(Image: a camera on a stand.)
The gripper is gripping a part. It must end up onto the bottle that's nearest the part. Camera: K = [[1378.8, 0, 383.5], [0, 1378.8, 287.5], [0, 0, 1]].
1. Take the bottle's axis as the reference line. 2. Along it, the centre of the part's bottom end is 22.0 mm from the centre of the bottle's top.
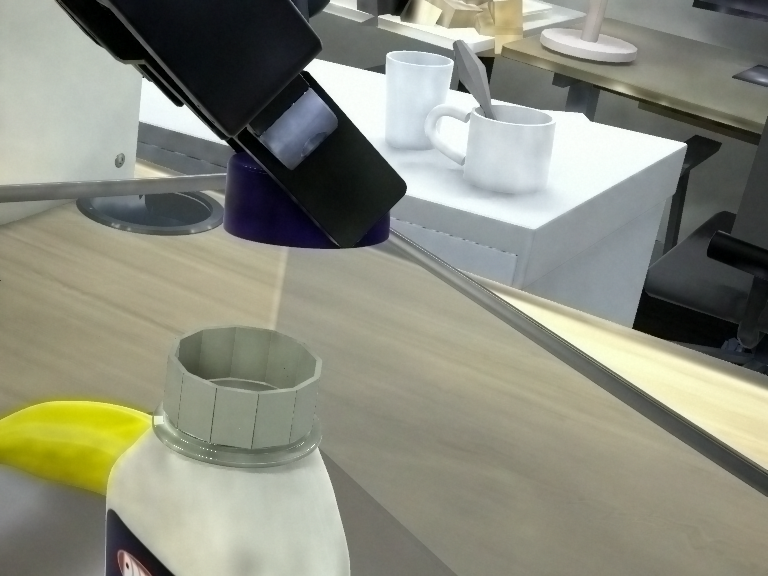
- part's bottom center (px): x=305, y=231
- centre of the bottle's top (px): x=246, y=357
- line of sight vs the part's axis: 78 degrees
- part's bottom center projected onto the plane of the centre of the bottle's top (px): x=294, y=311

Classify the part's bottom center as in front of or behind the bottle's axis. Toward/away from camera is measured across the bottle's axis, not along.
behind

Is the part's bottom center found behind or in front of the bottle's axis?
behind

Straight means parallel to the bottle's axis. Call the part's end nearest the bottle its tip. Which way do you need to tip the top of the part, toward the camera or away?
toward

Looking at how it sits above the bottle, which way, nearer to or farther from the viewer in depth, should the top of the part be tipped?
Toward the viewer

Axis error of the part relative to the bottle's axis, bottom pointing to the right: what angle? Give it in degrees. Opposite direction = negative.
4

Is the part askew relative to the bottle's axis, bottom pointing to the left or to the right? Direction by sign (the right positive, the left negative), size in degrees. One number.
4
